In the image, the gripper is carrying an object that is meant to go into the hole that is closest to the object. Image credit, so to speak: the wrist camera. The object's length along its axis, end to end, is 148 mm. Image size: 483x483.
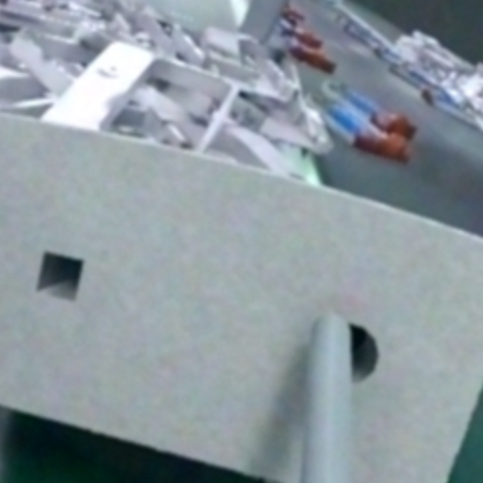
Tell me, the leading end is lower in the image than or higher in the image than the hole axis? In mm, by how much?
6 mm higher

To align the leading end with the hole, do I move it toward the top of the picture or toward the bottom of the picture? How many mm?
6 mm down

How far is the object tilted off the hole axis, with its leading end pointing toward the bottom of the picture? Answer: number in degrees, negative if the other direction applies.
-17

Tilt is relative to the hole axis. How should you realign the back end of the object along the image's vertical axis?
Tilt it up
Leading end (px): [330, 331]
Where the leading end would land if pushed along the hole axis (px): [329, 324]
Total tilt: 17°
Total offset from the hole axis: 7 mm
